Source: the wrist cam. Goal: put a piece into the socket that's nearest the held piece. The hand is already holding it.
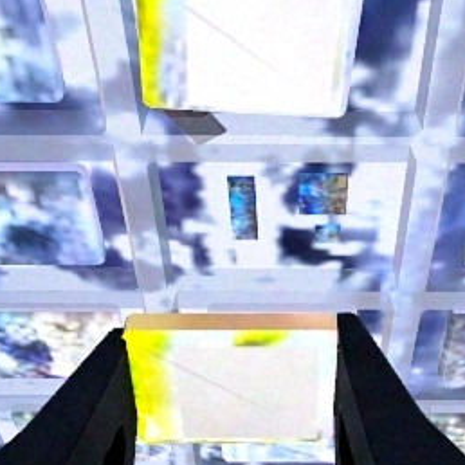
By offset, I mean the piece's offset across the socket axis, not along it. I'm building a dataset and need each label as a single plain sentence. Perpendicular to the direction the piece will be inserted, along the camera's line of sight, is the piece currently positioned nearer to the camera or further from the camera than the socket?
It is positioned nearer to the camera.
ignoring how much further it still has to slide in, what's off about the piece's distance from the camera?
it's too close
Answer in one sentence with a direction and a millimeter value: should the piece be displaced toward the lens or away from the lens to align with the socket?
It should be displaced 4.4 mm away from the lens.
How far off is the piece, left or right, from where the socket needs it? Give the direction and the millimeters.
7.3 mm left
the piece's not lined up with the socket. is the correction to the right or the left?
to the right
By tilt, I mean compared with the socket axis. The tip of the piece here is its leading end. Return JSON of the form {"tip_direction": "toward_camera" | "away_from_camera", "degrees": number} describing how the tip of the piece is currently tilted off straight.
{"tip_direction": "away_from_camera", "degrees": 9.4}
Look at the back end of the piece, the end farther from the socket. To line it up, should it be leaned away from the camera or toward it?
Away
